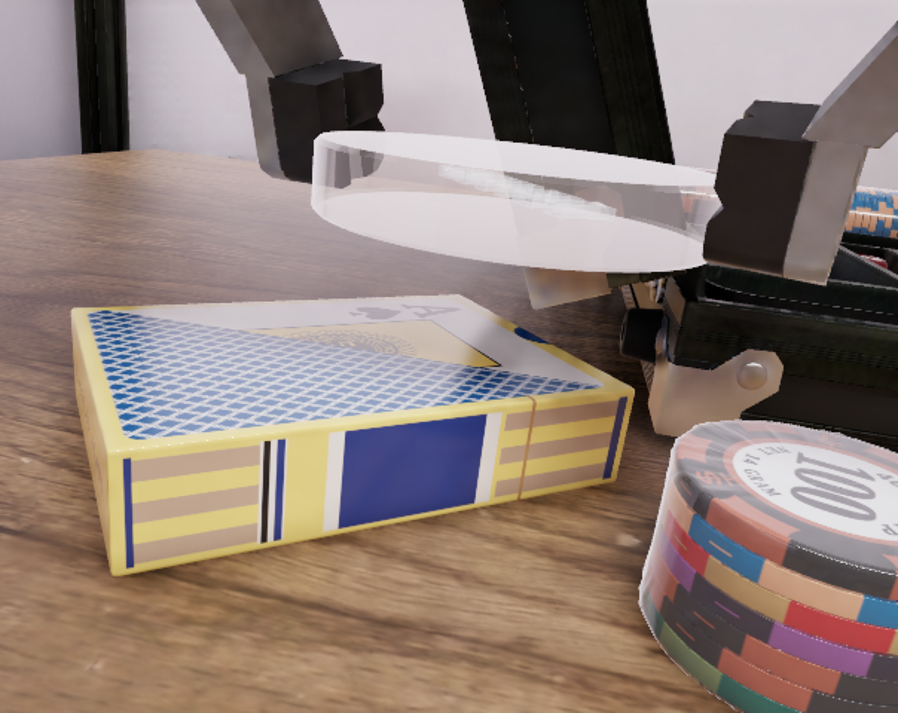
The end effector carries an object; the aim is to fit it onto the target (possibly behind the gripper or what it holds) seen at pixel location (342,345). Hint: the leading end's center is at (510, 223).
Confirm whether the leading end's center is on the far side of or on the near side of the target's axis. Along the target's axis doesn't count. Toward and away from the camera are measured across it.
near side
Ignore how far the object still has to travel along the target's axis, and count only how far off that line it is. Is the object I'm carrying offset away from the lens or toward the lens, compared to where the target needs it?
It's offset toward the lens.
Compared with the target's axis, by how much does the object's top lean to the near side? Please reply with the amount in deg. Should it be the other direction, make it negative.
0
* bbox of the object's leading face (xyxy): [311, 191, 717, 273]
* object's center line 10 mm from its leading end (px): (519, 156)
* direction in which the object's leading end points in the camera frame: [-0.10, 0.94, 0.34]
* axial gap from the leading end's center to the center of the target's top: 29.6 mm
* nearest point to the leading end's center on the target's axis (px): (353, 189)
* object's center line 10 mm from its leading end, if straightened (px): (519, 156)
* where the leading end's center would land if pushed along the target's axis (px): (485, 401)
